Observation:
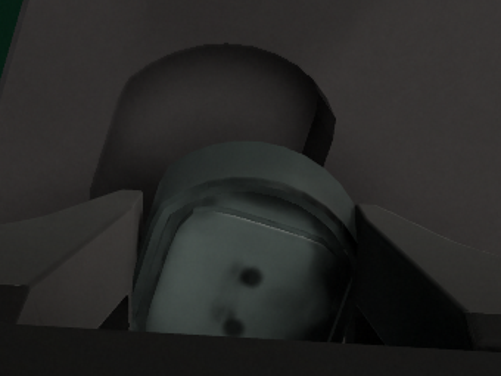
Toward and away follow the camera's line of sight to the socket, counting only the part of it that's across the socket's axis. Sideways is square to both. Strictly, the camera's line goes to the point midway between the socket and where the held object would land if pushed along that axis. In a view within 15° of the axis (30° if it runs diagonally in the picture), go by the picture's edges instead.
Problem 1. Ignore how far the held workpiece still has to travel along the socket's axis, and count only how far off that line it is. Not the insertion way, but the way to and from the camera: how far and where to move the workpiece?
2 mm closer to the camera

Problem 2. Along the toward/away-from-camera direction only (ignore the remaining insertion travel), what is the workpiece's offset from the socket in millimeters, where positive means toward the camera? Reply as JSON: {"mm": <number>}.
{"mm": -2}

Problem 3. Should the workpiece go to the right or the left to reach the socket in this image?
The right

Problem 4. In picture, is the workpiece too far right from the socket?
No

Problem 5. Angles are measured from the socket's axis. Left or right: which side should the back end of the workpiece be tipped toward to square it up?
Right

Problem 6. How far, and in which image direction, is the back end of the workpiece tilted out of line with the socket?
12° to the left

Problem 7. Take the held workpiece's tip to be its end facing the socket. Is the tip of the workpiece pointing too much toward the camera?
No

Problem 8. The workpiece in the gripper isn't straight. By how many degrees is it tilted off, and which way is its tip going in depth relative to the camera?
11°, tip away from the camera
